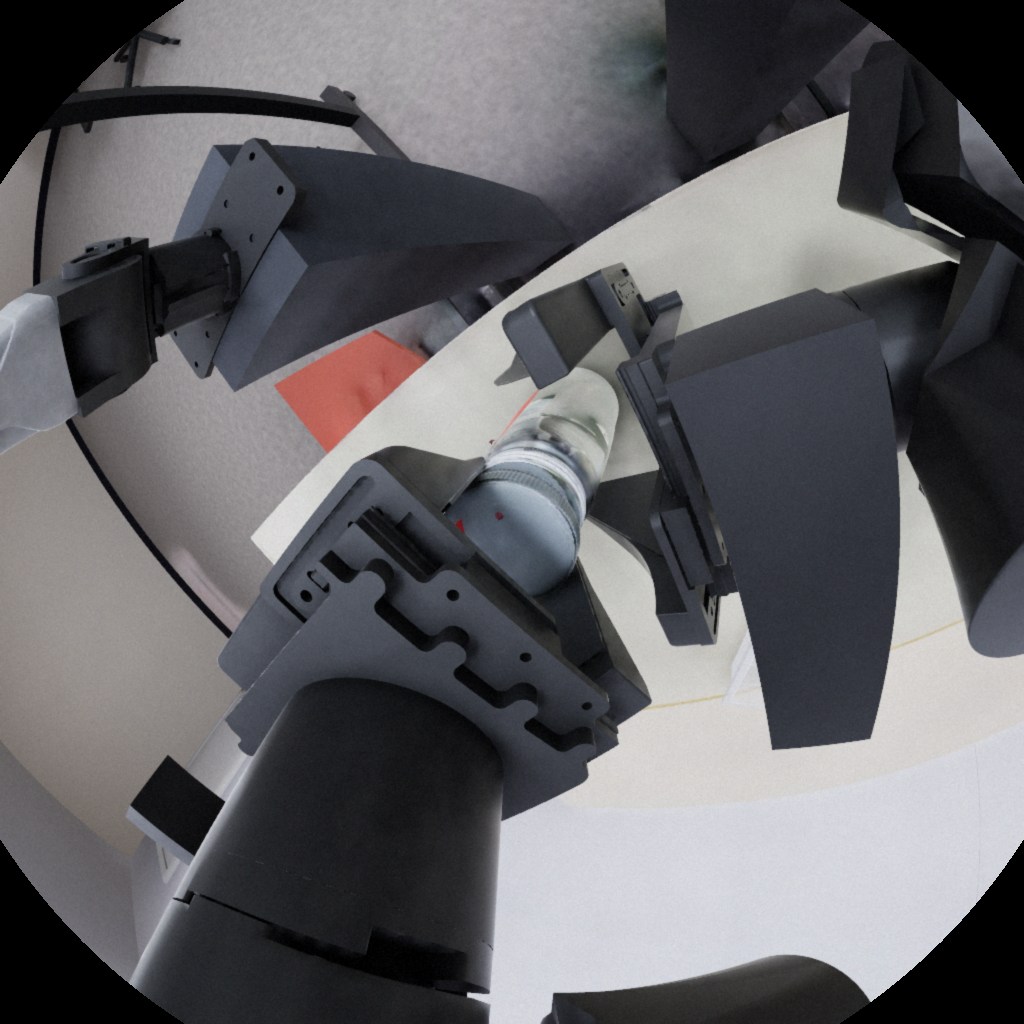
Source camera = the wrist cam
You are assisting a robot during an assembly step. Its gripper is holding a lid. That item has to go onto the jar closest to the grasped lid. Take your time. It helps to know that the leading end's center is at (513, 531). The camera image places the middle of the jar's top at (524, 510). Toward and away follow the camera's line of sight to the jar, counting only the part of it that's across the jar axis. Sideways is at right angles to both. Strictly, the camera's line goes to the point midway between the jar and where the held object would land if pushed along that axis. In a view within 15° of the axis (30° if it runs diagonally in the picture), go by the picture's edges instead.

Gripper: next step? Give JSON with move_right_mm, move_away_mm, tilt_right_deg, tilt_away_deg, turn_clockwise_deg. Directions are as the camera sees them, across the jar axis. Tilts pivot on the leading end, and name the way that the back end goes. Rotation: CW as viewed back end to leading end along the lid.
{"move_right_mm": 0.1, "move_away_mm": -6.2, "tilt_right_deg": 1, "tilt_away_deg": 10, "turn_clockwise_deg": 0}
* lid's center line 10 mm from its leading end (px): (505, 544)
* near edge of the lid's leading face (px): (541, 476)
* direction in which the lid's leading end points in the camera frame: [0.27, -0.45, 0.85]
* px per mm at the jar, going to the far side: 2.0
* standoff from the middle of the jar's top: 7 mm
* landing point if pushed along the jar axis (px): (518, 521)
